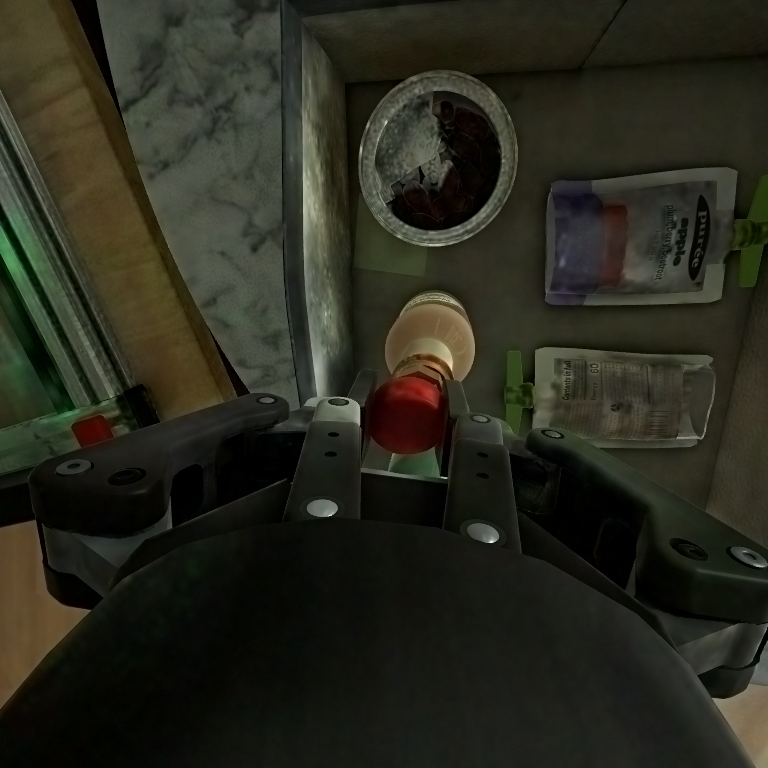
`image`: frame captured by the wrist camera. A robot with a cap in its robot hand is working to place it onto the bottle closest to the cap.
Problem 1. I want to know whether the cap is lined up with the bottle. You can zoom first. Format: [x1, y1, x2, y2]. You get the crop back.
[340, 330, 460, 450]
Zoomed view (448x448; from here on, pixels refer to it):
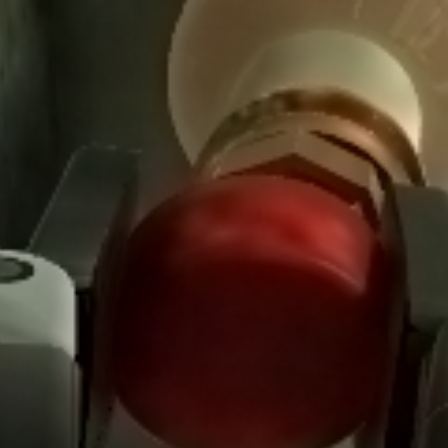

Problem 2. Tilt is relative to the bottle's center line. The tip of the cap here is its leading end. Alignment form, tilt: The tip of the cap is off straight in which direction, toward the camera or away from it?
The tip is off straight by 13.3° toward the camera.

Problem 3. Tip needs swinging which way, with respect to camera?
Away from the camera.

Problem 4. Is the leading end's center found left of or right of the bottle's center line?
Left

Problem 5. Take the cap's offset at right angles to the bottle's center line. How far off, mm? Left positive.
3 mm

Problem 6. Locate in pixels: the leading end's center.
[251, 284]

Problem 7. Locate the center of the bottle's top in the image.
[286, 257]

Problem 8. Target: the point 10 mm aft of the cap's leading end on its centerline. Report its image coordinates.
[241, 346]

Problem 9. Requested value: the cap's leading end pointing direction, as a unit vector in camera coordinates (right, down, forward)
[0.13, -0.51, 0.85]

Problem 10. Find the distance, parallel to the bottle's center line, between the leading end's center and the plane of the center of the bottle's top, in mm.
10 mm

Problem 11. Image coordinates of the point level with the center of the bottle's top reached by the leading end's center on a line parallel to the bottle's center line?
[260, 250]
